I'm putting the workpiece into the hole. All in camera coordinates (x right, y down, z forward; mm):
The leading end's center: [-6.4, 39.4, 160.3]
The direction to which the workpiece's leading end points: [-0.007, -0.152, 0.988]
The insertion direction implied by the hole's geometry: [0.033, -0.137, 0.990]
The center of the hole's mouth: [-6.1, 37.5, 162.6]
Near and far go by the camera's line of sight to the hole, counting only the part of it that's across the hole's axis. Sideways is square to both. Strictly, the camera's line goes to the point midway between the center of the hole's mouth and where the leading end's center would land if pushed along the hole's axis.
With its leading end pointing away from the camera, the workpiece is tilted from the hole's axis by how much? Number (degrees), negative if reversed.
0
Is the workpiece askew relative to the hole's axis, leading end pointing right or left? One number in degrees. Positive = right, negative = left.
-2
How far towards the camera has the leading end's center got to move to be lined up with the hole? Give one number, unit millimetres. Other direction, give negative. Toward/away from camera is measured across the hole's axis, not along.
1.6
